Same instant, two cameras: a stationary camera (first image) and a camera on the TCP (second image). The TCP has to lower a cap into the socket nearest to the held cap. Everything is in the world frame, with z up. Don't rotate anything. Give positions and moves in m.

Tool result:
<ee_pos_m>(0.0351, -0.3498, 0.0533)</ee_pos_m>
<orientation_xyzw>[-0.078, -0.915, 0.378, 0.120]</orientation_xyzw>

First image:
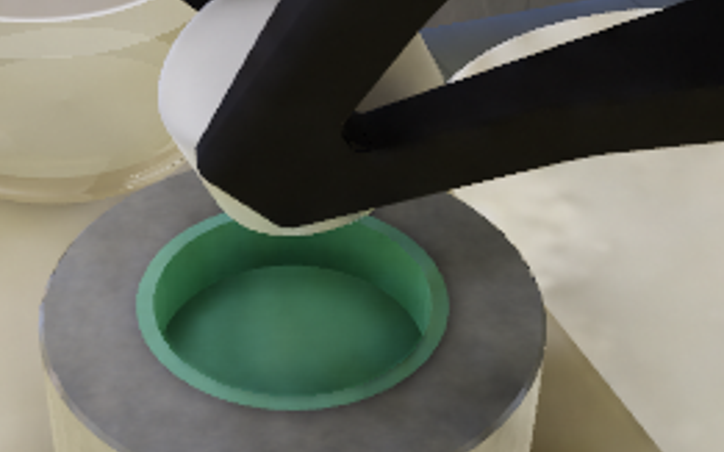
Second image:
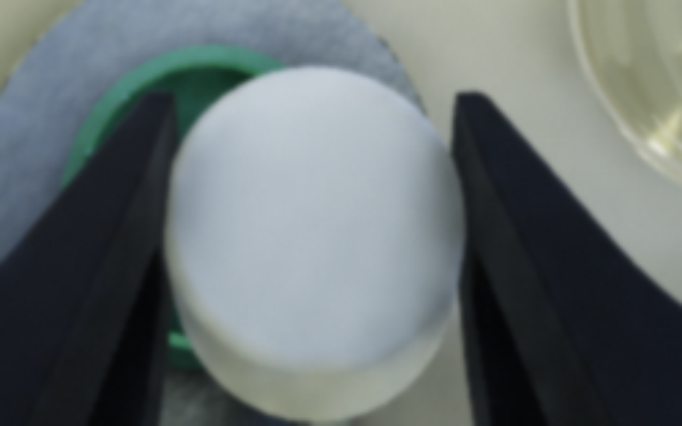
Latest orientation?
[-0.078, -0.915, 0.378, 0.120]
